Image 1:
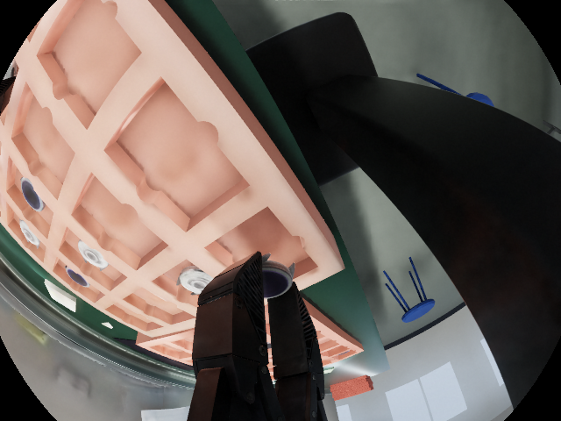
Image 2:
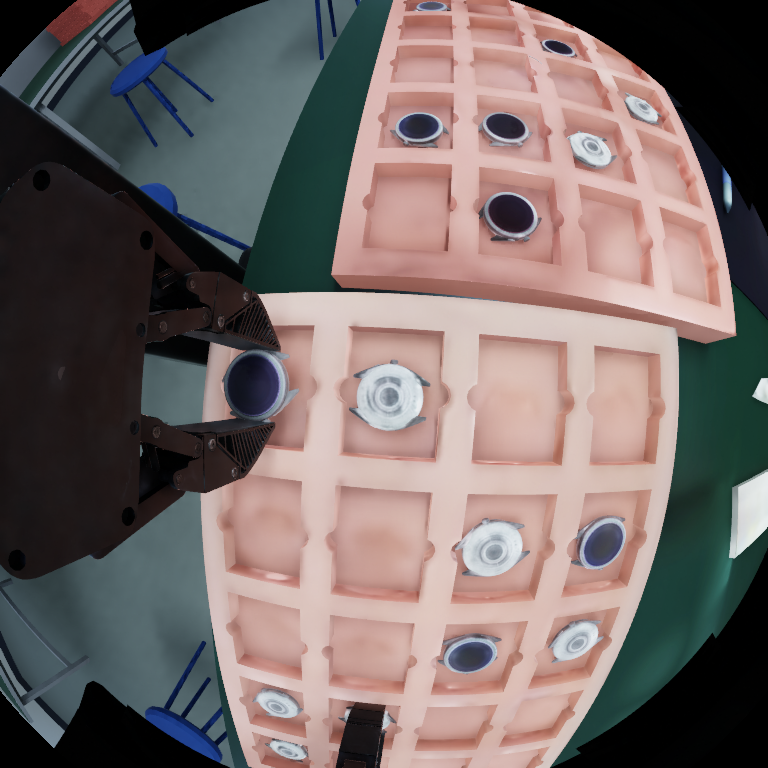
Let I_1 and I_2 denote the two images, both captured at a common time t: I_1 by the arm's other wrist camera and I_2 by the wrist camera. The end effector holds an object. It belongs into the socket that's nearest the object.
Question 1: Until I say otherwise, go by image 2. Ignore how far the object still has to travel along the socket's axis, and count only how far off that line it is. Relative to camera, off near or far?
Near
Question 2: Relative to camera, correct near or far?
Far
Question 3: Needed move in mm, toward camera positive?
-3 mm
